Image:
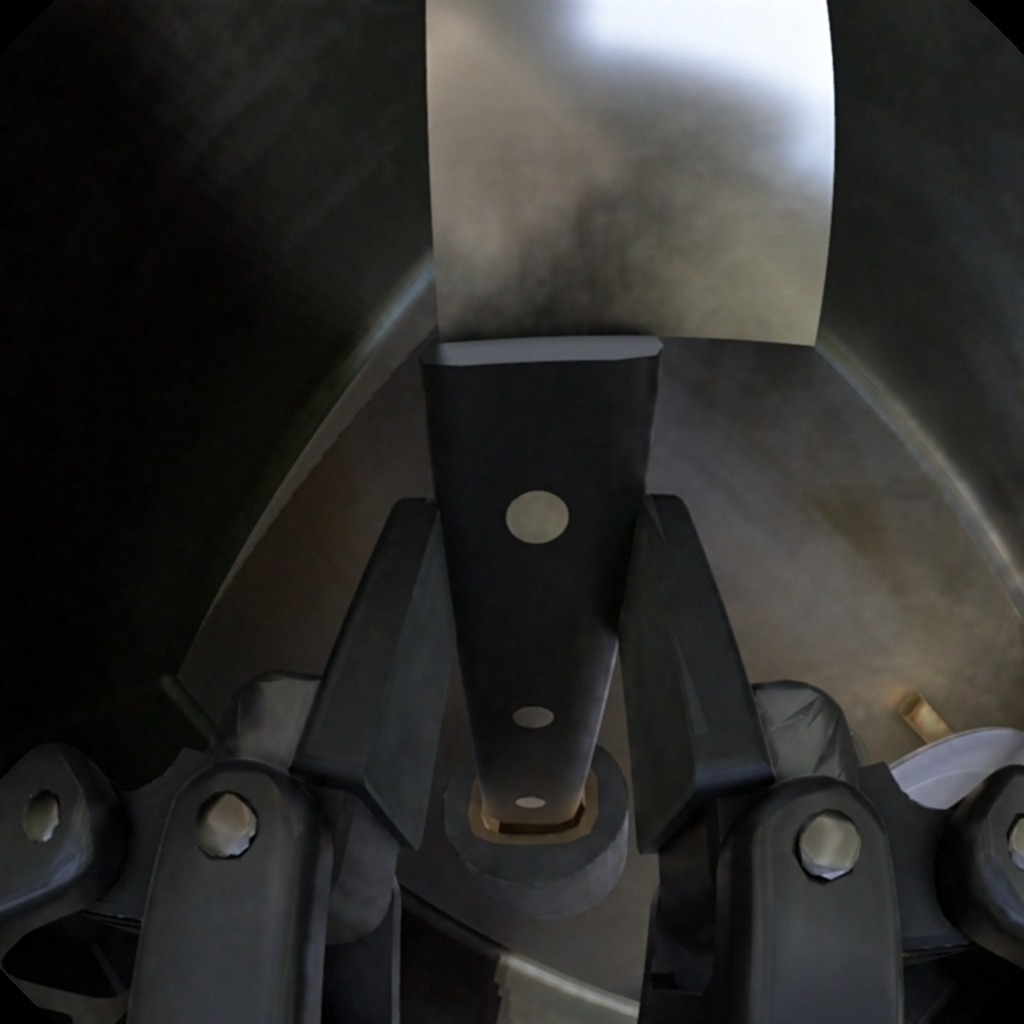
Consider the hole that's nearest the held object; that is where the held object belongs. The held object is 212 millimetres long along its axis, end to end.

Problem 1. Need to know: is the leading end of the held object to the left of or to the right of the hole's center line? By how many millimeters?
0.4 mm right

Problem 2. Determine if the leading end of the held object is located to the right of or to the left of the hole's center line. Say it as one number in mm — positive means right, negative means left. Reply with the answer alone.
+0.4

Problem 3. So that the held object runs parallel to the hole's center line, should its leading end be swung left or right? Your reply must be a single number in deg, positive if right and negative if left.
+7

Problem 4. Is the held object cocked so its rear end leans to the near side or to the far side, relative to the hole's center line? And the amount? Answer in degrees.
8 deg to the near side

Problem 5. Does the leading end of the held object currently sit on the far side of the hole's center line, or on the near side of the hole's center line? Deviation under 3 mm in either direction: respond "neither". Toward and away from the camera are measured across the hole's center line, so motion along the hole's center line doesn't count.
neither
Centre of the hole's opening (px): (532, 799)
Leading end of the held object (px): (531, 791)
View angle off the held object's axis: 23 deg
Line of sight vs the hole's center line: 29 deg
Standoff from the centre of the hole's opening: 4.2 mm
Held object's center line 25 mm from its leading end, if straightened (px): (516, 744)
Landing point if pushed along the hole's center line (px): (533, 798)
